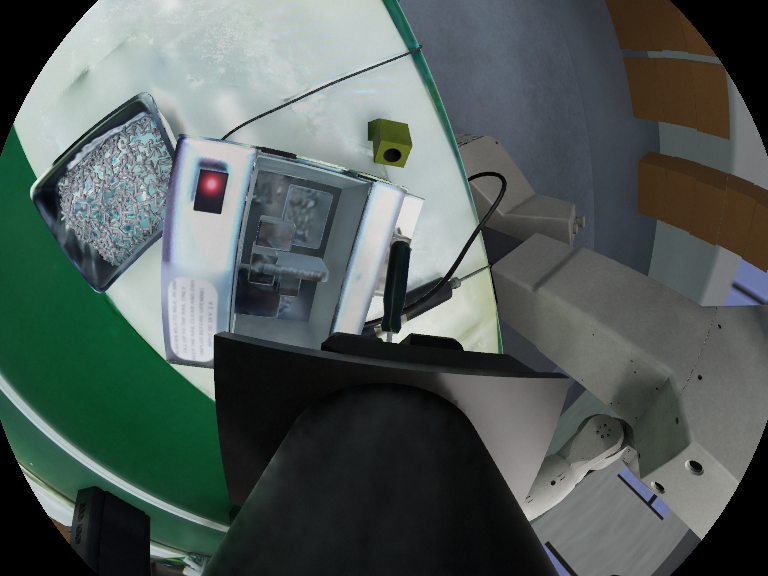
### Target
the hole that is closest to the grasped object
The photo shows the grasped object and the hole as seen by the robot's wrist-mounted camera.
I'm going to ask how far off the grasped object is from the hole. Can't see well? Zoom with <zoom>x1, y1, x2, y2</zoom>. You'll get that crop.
<zoom>270, 90, 530, 350</zoom>
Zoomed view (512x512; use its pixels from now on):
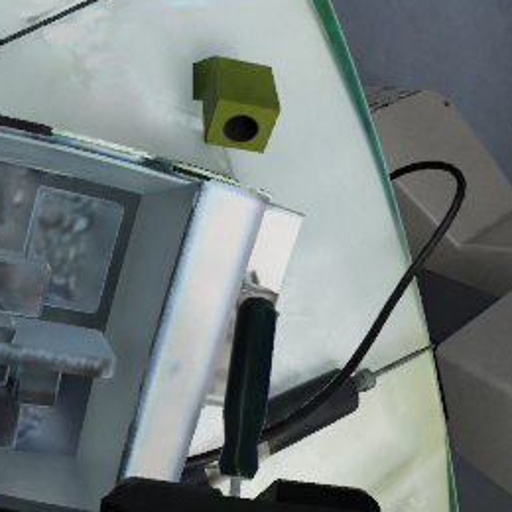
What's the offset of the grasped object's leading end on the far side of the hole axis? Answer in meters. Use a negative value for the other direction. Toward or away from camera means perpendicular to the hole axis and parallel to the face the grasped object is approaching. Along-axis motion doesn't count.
0.003
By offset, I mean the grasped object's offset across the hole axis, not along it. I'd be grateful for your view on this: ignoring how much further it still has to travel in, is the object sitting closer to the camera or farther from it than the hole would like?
farther
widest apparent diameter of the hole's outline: 33 px
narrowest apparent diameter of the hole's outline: 25 px
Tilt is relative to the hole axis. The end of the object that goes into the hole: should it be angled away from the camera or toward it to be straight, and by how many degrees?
Away from the camera, 8°
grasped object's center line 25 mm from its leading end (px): [249, 370]
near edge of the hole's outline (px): [239, 115]
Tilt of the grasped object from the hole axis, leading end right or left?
right
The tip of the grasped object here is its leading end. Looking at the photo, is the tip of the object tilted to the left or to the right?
To the right.
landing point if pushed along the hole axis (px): [240, 134]
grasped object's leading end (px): [258, 301]
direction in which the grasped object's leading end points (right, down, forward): [0.13, -0.95, 0.29]
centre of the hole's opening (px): [241, 128]
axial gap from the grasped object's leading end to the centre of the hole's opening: 0.090 m
